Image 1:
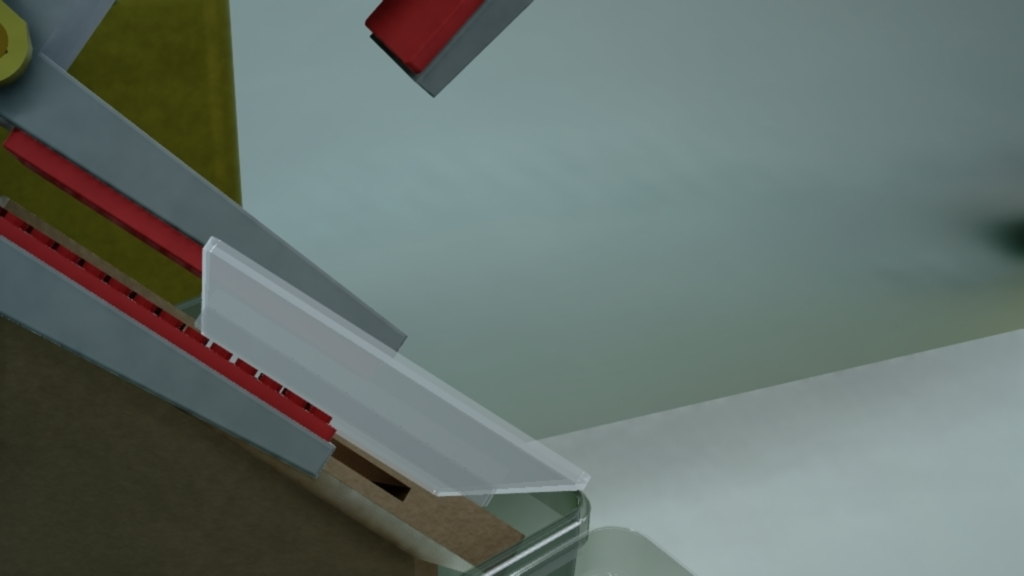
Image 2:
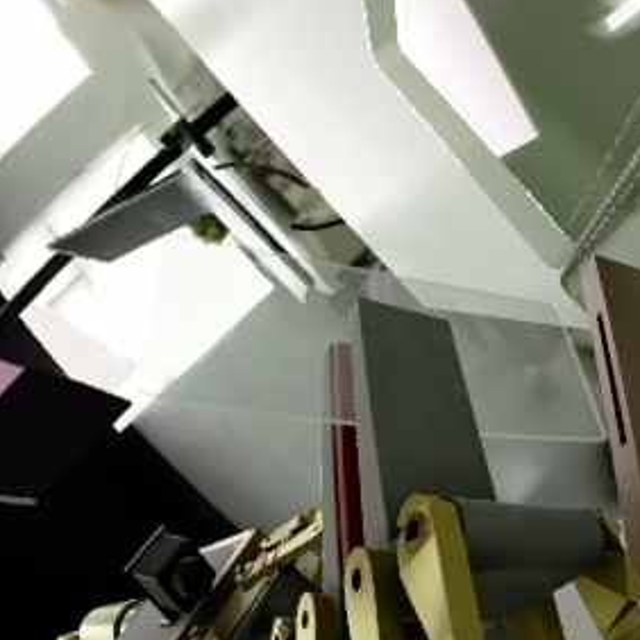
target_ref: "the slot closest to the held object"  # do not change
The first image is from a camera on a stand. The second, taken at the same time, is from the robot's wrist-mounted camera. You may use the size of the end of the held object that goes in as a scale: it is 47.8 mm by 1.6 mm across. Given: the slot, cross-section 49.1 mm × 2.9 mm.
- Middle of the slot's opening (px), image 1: (296,423)
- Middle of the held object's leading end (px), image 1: (322,419)
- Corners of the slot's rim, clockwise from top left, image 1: (184,341), (411,488), (402,502), (175,355)
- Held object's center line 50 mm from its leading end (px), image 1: (348,400)
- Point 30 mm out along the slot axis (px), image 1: (348,428)
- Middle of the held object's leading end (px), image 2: (579,367)
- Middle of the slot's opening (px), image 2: (610,373)
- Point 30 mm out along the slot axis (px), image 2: (512,347)
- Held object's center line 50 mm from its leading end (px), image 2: (410,346)
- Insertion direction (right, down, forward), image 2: [0.94, 0.30, 0.16]
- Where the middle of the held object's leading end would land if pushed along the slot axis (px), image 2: (606,374)
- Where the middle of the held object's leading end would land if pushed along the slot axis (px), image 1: (307,418)
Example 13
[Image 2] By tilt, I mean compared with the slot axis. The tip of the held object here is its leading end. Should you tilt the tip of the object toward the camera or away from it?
toward
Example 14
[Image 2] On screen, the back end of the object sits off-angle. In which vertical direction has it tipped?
Down
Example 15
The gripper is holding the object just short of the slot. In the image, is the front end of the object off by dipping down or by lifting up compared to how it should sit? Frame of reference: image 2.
up
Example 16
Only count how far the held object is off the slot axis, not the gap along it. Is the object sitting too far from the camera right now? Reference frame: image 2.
Yes
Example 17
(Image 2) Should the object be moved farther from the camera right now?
No
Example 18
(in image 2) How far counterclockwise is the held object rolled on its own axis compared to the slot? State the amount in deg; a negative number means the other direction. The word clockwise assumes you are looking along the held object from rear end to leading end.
-1
